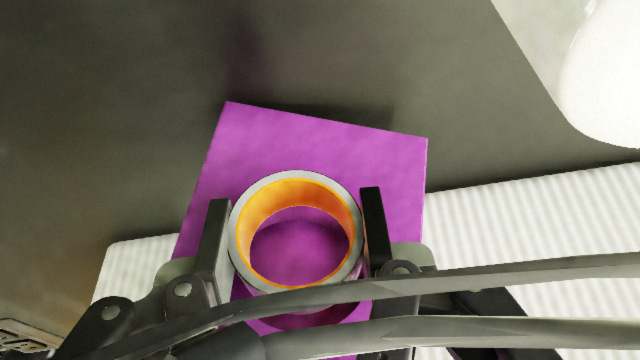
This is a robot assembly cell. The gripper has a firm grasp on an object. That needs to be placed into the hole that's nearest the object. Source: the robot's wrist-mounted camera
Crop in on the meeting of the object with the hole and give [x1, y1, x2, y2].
[180, 90, 450, 360]
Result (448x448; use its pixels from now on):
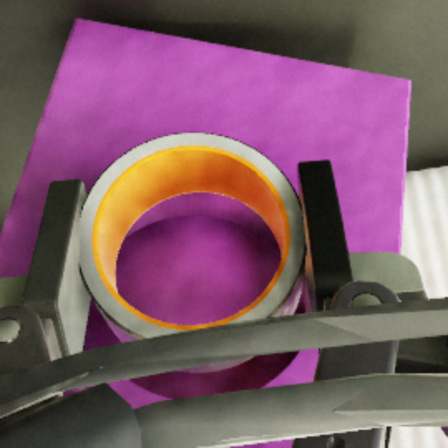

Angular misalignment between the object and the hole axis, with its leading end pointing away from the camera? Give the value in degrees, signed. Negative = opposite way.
7

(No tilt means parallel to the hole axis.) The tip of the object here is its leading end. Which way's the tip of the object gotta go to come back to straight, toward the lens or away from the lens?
Toward

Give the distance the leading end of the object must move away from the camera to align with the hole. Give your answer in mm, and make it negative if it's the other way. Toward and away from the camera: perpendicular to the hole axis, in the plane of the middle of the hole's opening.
-3

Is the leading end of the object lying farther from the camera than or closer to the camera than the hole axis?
Farther

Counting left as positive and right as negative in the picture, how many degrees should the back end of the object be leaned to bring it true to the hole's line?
-5°

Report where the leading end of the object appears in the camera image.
(199, 269)

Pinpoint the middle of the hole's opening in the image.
(200, 288)

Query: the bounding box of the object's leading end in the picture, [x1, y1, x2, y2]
[94, 175, 303, 373]

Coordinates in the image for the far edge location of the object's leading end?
(212, 174)

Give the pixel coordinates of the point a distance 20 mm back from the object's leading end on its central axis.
(195, 238)

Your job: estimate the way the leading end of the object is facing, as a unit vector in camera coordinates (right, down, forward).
[0.00, 0.44, 0.90]

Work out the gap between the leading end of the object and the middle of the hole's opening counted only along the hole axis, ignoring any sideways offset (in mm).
3 mm

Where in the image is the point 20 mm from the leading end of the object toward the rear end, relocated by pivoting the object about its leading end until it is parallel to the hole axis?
(204, 228)

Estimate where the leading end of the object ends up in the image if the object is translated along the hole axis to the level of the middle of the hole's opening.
(198, 275)
